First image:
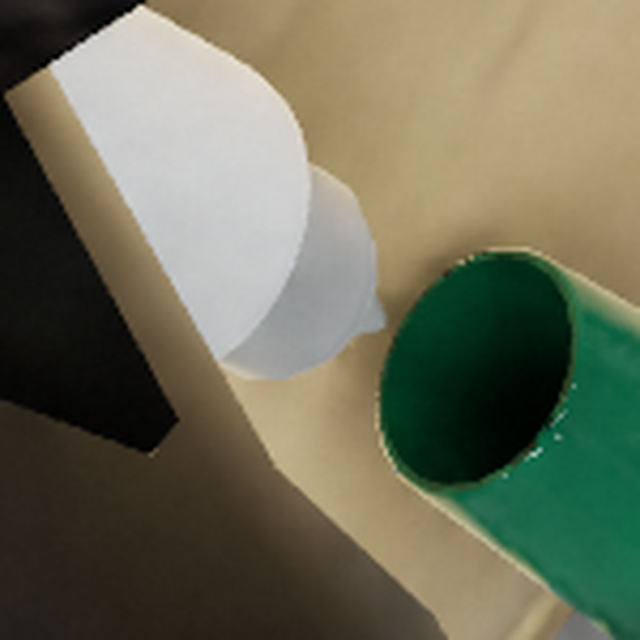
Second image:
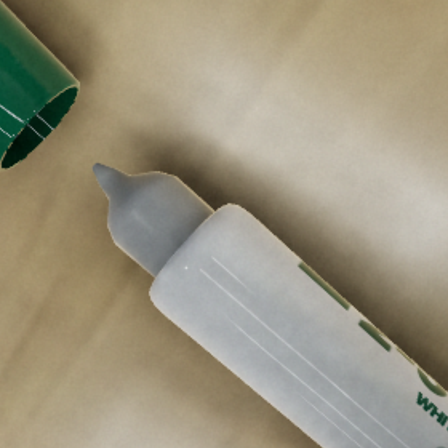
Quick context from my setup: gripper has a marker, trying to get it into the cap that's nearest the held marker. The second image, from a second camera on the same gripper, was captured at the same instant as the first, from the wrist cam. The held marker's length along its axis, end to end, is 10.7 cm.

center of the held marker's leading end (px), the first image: (379, 321)
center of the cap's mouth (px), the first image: (475, 368)
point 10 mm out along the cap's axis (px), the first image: (360, 294)
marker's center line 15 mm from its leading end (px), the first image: (198, 229)
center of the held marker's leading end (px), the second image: (94, 165)
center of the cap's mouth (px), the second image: (40, 128)
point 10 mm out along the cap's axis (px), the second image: (107, 186)
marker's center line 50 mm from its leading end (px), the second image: (384, 417)
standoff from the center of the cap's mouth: 7.3 mm
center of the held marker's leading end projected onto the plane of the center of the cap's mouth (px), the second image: (45, 122)
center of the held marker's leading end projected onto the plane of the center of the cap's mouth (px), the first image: (462, 374)

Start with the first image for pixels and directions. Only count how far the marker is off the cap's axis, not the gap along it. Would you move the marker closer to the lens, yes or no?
Yes

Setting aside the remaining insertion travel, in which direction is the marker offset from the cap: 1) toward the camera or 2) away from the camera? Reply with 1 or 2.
2

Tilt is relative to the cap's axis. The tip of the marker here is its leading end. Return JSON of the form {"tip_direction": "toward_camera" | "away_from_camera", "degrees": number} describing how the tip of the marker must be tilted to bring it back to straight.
{"tip_direction": "toward_camera", "degrees": 5}

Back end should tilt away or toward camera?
away

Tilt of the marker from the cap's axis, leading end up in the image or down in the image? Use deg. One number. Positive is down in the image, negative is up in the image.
-4

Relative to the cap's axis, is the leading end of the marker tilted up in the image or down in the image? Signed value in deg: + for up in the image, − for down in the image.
4
